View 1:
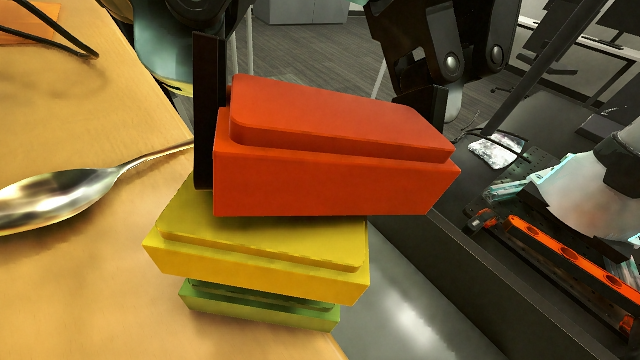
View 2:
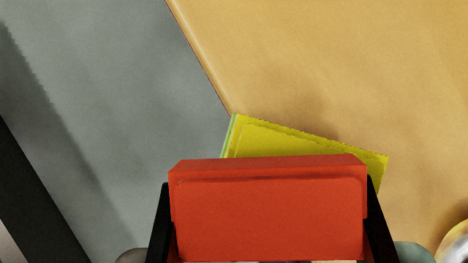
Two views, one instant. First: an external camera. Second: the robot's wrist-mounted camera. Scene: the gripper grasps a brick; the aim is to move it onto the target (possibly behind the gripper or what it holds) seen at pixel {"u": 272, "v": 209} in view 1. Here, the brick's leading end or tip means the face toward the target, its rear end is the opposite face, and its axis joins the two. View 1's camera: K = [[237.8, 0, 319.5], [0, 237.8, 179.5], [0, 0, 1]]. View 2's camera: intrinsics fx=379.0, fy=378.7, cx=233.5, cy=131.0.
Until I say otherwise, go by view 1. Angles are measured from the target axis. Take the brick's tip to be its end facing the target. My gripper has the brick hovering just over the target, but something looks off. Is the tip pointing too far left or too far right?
Too far left.
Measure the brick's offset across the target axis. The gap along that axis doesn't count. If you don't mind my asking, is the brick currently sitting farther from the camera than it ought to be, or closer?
farther
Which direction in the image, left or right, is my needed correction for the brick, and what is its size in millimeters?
Left, 15 mm
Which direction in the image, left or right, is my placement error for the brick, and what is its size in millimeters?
Right, 15 mm
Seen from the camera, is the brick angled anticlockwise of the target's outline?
Yes
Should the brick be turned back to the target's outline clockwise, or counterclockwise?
clockwise
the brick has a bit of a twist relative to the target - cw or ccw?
ccw
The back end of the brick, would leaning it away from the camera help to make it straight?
No
